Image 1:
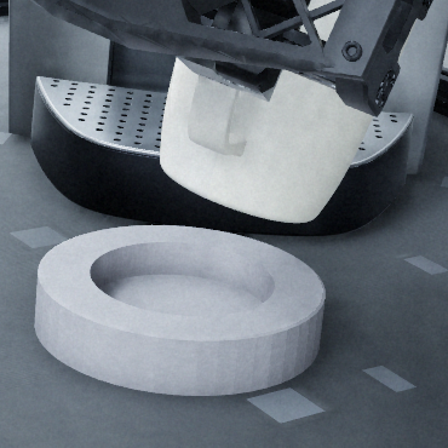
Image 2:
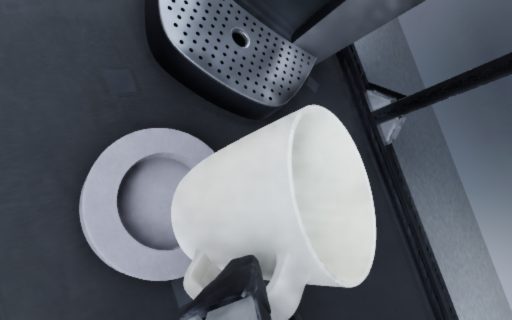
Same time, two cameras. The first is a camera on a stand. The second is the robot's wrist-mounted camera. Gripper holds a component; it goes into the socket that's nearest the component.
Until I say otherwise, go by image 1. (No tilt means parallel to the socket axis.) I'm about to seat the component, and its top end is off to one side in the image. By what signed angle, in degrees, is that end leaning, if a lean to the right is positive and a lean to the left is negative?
14°

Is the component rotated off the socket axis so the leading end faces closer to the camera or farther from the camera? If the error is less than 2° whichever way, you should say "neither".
closer

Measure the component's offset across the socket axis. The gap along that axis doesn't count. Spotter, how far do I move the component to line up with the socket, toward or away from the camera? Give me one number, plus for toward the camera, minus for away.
-10.1 mm

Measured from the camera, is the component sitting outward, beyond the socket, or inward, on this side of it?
Inward
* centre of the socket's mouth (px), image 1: (182, 277)
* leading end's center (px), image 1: (236, 192)
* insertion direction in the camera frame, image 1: [-0.10, 0.94, 0.32]
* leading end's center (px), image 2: (211, 215)
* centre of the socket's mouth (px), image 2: (170, 199)
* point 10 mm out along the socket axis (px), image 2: (174, 197)
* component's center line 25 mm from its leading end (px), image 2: (240, 209)
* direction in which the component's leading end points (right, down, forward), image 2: [-0.76, 0.25, 0.61]
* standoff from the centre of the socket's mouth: 39.4 mm
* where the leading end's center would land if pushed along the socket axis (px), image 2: (187, 220)
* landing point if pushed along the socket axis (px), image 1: (226, 292)
